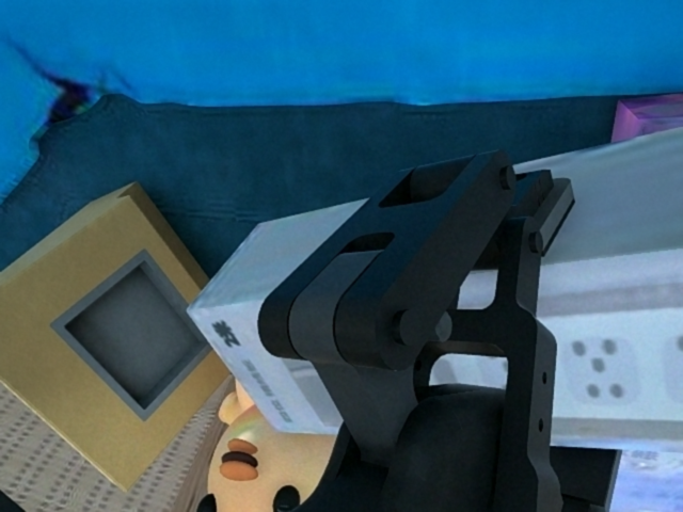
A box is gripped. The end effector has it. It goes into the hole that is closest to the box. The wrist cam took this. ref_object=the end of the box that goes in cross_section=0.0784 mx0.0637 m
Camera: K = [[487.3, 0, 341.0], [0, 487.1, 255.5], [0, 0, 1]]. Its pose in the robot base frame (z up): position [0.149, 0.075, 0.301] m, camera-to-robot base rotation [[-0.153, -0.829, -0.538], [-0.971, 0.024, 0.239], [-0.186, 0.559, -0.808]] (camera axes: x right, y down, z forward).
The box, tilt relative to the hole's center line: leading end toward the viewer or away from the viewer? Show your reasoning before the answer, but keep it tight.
If it were straight, the box would be seen about 38° from end-on
It's seen about 50° from end-on
Its tail end leans 50 - 38 = 12° away from the viewer, so its leading end points toward the viewer
Answer: Toward

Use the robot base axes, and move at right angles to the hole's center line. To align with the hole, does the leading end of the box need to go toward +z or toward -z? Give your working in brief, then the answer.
Move toward the bottom of the picture ≈ 15.6 mm, along [-0.67, 0.13, 0.73]
Move away from the viewer ≈ 7.1 mm, along [-0.68, -0.48, -0.55]
z: 15.6 × 0.73 + 7.1 × -0.55 = 7.5 mm
Answer: +z

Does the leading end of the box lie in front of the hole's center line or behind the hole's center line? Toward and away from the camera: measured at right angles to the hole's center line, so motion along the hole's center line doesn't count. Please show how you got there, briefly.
Leading end at (265, 325), hole at (144, 334)
Gap along the axis ≈ 138.6 mm
Pushed straight in, it lands at (139, 310)
Its miss has a component of 10.2 px toward the viewer
Scale that way ≈ 1.43 px/mm
Offset = 10.2 / 1.43 = 7.1 mm
Answer: In front

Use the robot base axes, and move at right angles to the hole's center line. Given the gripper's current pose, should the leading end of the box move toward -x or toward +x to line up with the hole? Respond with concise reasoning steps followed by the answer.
Move toward the bottom of the picture ≈ 15.6 mm, along [-0.67, 0.13, 0.73]
Move away from the viewer ≈ 7.1 mm, along [-0.68, -0.48, -0.55]
x: 15.6 × -0.67 + 7.1 × -0.68 = -15.3 mm
Answer: -x

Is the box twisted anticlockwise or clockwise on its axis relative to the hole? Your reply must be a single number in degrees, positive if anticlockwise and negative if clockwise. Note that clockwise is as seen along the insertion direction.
0

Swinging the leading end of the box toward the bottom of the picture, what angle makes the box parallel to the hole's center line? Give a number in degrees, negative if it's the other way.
-10

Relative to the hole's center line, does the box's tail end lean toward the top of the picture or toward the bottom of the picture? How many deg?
Up, 10 degrees

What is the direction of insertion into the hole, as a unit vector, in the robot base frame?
[-0.28, 0.87, -0.41]

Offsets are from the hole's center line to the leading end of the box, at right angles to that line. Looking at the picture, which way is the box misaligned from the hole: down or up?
Up

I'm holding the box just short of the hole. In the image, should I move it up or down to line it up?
down

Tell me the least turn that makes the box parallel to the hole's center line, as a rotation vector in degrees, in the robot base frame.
[-14, -3, 3]

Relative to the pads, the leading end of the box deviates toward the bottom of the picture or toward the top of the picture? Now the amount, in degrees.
Up, 1 degree

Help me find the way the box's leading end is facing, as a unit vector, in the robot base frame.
[-0.26, 0.95, -0.17]

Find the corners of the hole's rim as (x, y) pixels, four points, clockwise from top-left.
(63, 326), (144, 259), (209, 341), (144, 410)

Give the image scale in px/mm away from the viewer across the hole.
1.4

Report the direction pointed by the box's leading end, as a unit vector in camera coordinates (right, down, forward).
[-0.85, 0.14, 0.51]

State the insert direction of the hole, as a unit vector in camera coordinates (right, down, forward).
[-0.72, 0.02, 0.69]

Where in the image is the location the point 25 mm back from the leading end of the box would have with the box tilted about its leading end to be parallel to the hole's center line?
(300, 330)

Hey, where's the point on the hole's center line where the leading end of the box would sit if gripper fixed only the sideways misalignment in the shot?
(271, 360)
